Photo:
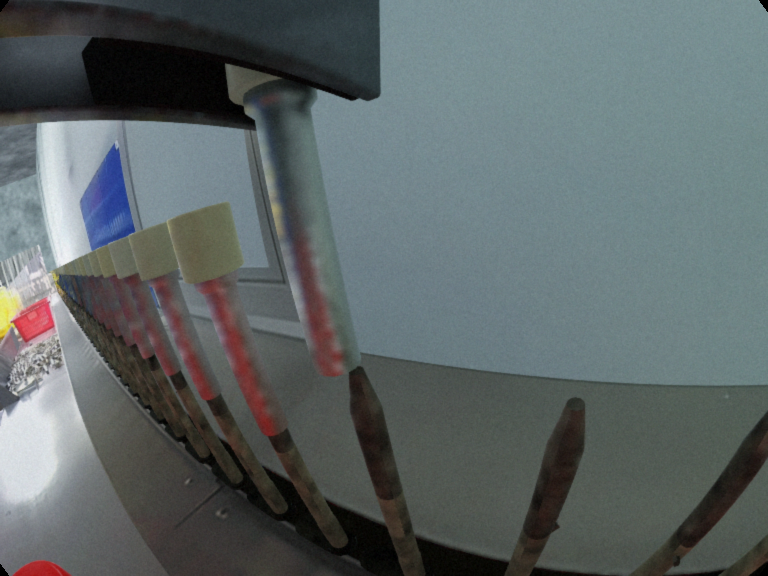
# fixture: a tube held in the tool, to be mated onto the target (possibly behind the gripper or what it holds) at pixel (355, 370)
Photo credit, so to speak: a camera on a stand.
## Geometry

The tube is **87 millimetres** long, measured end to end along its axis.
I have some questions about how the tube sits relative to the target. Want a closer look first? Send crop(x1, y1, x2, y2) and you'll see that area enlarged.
crop(280, 250, 430, 400)
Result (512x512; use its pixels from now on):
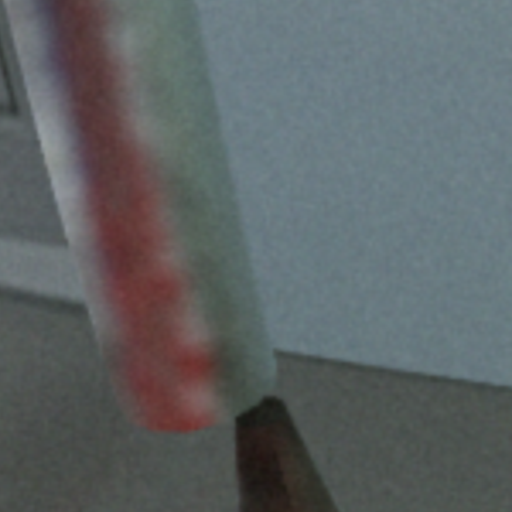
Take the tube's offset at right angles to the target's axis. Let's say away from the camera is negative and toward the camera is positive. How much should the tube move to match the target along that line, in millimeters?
+3.0 mm
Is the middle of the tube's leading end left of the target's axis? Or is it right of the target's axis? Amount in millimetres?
Left, 3.9 mm
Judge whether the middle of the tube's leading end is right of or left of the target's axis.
Left
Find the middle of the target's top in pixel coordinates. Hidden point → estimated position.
(258, 411)
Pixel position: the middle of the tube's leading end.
(197, 384)
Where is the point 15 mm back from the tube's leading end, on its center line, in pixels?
(148, 201)
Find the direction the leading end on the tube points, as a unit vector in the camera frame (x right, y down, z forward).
[0.16, 0.93, 0.33]
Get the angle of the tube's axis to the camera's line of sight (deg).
59°
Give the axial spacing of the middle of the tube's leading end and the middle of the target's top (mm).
1.7 mm
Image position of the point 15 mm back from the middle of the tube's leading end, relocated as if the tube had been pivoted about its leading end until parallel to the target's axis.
(148, 202)
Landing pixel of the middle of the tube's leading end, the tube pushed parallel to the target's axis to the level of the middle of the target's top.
(202, 403)
